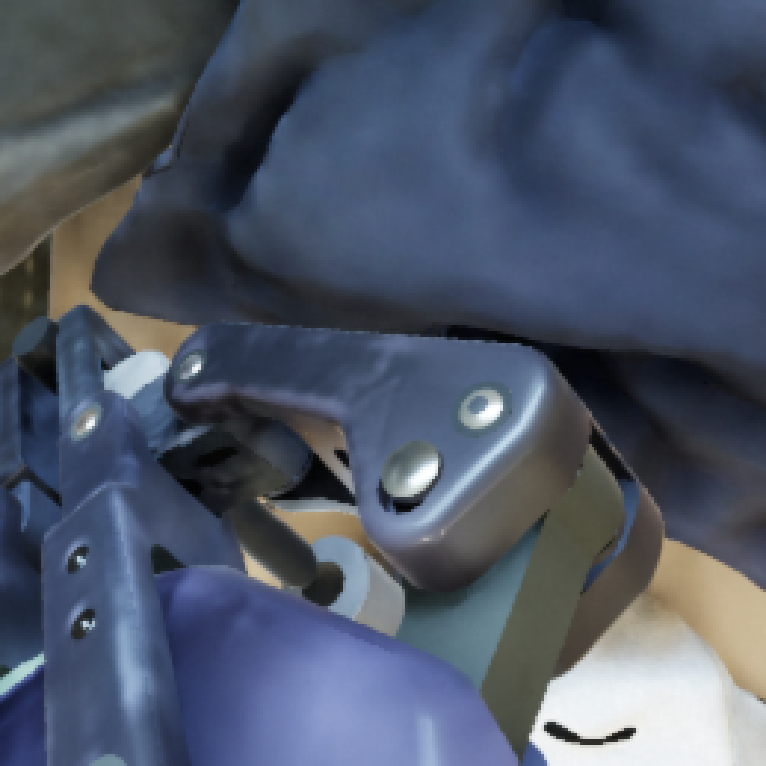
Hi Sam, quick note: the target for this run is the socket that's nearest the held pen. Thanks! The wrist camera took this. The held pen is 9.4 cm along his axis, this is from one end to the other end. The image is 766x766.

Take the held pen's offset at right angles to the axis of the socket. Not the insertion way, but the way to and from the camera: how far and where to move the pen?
2.6 mm closer to the camera
